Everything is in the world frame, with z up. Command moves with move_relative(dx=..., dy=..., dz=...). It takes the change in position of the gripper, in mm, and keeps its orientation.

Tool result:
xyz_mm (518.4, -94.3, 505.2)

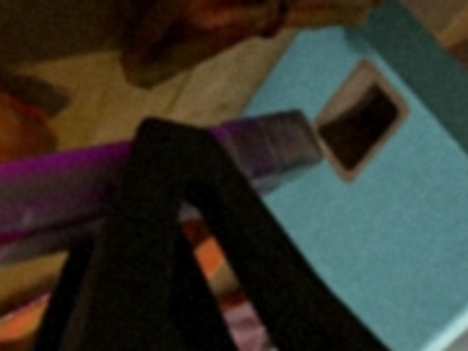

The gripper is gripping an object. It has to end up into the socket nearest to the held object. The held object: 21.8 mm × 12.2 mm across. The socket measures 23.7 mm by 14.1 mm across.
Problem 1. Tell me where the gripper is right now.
(518.4, -94.3, 505.2)
